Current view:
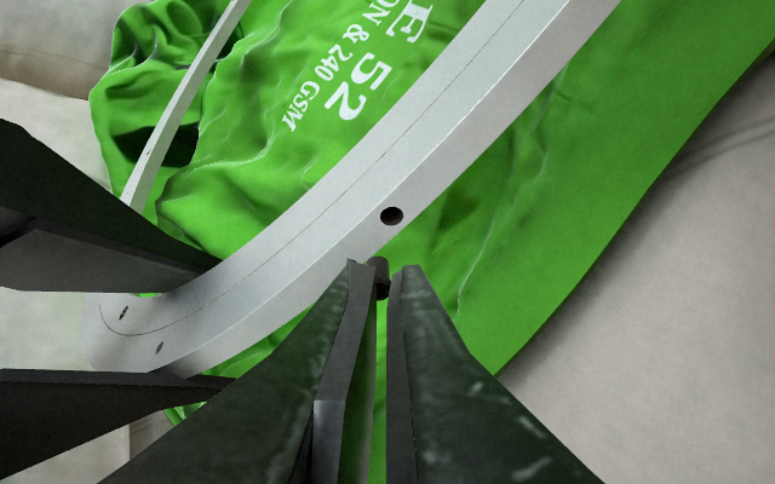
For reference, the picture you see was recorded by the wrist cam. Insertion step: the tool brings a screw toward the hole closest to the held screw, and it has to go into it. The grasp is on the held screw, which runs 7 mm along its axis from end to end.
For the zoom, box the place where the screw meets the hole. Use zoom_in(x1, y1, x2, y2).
zoom_in(280, 200, 430, 350)
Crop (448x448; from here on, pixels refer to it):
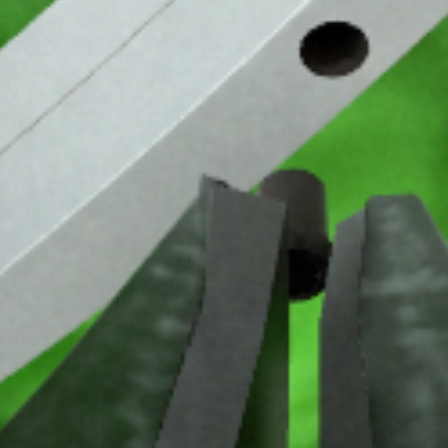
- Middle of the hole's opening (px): [334, 49]
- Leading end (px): [291, 195]
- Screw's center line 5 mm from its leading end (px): [293, 251]
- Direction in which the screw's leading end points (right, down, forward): [-0.03, -0.62, 0.78]
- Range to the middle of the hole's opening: 12.4 cm
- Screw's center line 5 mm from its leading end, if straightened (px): [298, 251]
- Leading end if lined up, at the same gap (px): [352, 167]
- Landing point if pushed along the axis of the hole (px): [277, 76]

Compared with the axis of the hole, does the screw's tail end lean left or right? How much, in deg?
Left, 3°

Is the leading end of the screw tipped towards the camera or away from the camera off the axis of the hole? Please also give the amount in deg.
Away, 1°

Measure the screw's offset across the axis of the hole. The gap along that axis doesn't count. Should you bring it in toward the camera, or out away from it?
In toward the camera

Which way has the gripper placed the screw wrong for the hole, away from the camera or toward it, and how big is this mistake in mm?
Away from the camera, 2 mm.
